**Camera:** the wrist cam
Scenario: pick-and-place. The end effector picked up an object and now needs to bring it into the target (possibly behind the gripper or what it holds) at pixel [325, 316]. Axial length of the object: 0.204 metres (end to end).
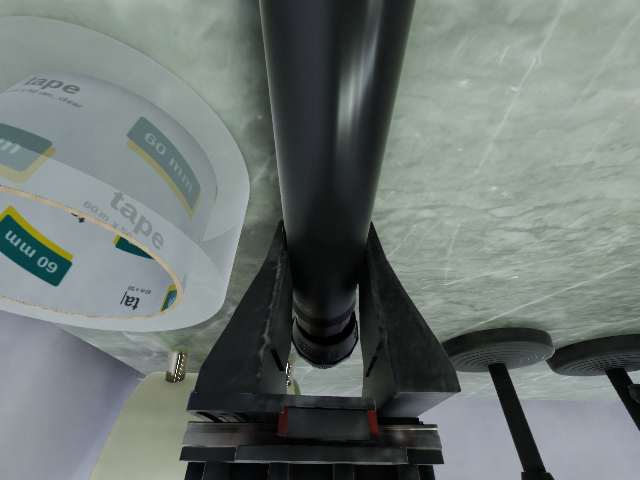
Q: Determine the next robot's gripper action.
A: Move the object 2.2 mm to the right and 2.3 mm toward the viewer. Then slide it straight in.
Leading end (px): (322, 309)
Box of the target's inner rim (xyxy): [296, 290, 355, 345]
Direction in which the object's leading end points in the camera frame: [-0.01, 0.62, 0.78]
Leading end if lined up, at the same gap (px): (326, 313)
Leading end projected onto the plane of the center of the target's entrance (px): (322, 312)
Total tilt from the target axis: 2°
